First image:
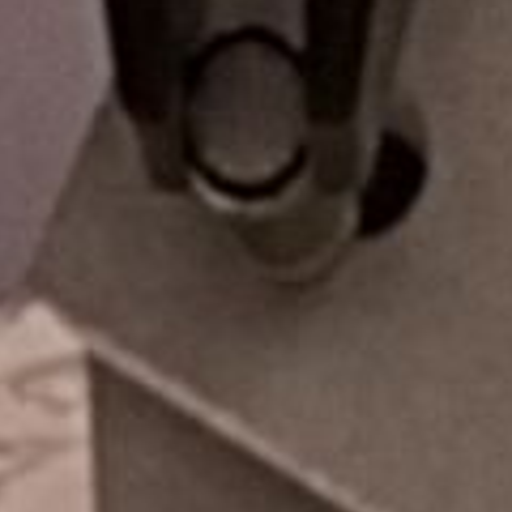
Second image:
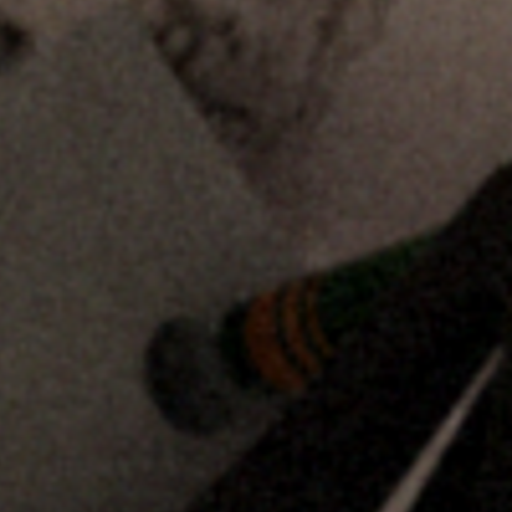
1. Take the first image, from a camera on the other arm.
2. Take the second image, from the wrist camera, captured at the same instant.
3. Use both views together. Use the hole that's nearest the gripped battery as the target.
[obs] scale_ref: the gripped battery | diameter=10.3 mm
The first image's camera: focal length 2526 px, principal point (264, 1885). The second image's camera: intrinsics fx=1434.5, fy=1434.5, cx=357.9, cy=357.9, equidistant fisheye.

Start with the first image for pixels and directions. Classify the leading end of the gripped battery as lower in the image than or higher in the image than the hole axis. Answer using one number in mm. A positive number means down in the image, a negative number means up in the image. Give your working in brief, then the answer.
Leading end at (297, 218), hole at (357, 153)
Gap along the axis ≈ 1.4 mm
Pushed straight in, it lands at (298, 221)
Its miss has a component of 67.4 px down in the image
Scale that way ≈ 14.34 px/mm
Offset = 67.4 / 14.34 = 4.7 mm
Answer: +4.7

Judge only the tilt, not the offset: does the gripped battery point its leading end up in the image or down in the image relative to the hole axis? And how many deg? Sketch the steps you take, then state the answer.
Leading end at (297, 218)
30 mm back along its center line: (264, 147)
If it were straight, that would be at (273, 150)
The difference has a component of 2.6 px up in the image
At about 16.55 px/mm, that's 2.6 / 16.55 = 0.2 mm
Its tail end leans asin(0.2 / 30) = 0° that way
Answer: 0°

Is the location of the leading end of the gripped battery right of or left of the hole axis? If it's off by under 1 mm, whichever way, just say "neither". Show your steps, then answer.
Leading end at (297, 218), hole at (357, 153)
Gap along the axis ≈ 1.4 mm
Pushed straight in, it lands at (298, 221)
Its miss has a component of 57.9 px left
Scale that way ≈ 12.02 px/mm
Offset = 57.9 / 12.02 = 4.8 mm
Answer: Left
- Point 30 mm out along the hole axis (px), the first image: (341, 74)
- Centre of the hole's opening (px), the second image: (193, 376)
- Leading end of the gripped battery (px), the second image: (248, 352)
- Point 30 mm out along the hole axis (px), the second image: (421, 290)
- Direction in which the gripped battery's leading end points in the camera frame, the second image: [-0.72, 0.23, 0.65]
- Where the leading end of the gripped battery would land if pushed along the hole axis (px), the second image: (239, 356)

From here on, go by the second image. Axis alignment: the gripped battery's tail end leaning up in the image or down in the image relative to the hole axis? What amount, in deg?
1° down

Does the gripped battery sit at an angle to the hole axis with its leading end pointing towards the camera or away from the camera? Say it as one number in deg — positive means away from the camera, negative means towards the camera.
-1

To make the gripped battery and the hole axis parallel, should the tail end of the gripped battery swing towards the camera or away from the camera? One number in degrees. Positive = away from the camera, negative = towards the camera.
-1
